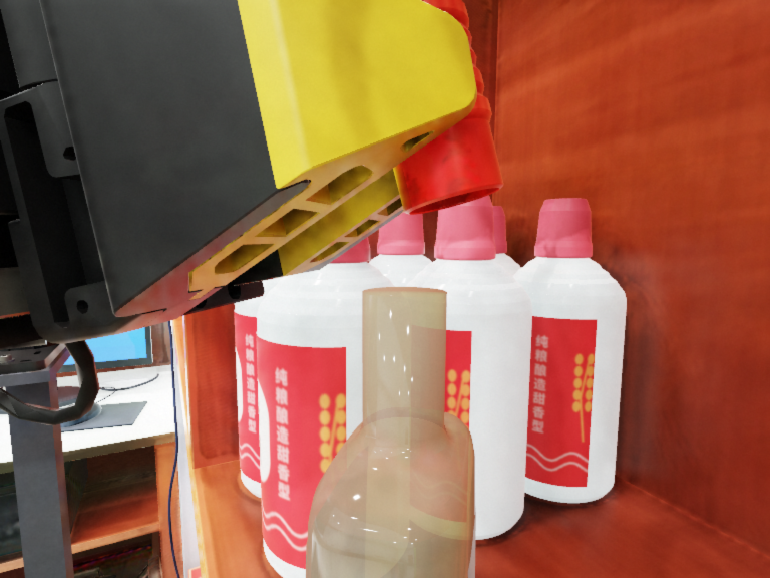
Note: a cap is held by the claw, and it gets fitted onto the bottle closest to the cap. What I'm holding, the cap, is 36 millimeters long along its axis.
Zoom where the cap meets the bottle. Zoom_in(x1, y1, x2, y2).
zoom_in(370, 60, 660, 350)
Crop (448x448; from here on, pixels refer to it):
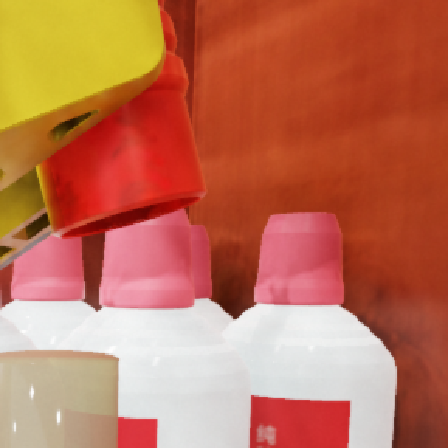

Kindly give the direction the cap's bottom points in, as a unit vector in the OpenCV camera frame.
[0.25, 0.97, 0.05]

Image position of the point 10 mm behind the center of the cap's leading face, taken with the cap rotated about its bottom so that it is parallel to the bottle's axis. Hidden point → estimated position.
(131, 141)

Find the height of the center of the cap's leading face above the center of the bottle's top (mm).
19.0 mm

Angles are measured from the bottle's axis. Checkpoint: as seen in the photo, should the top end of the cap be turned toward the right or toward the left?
right

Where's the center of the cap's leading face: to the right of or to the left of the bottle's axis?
Right

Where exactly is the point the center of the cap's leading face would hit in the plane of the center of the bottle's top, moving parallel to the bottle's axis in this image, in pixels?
(126, 360)

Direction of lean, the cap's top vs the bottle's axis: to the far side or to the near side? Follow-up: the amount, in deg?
Far side, 3 degrees

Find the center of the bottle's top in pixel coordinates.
(53, 357)

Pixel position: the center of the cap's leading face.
(129, 218)

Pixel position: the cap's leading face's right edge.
(207, 198)
